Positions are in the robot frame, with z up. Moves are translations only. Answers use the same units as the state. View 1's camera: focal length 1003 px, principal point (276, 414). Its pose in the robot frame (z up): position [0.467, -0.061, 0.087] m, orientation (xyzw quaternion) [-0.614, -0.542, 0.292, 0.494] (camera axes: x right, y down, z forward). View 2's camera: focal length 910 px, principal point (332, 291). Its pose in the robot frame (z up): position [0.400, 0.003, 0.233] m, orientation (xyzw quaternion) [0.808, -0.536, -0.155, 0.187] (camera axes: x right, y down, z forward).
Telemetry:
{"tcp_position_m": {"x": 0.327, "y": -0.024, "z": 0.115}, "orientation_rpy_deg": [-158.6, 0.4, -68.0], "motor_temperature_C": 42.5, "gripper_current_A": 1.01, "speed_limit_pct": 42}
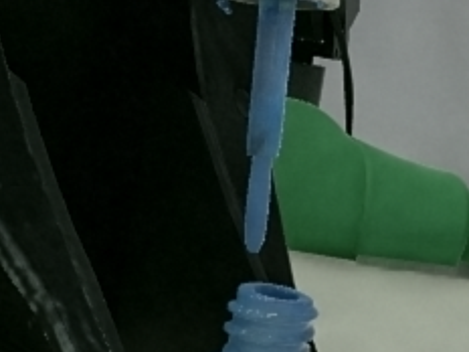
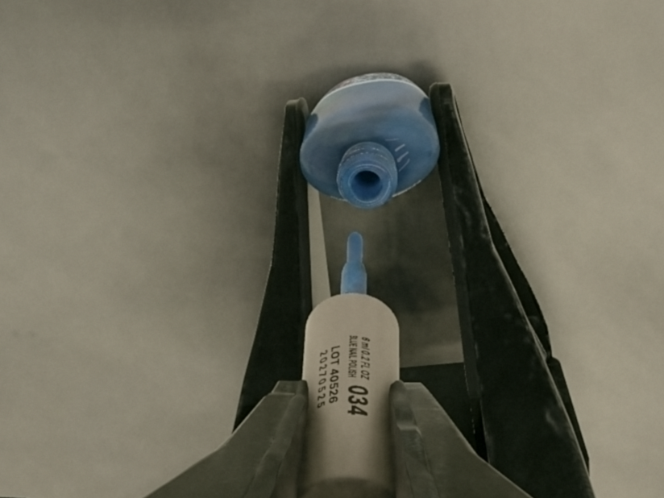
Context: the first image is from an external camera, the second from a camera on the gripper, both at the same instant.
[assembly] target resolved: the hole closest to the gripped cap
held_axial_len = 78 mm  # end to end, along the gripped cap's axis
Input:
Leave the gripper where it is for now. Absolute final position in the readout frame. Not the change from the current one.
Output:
{"x": 0.327, "y": -0.024, "z": 0.115}
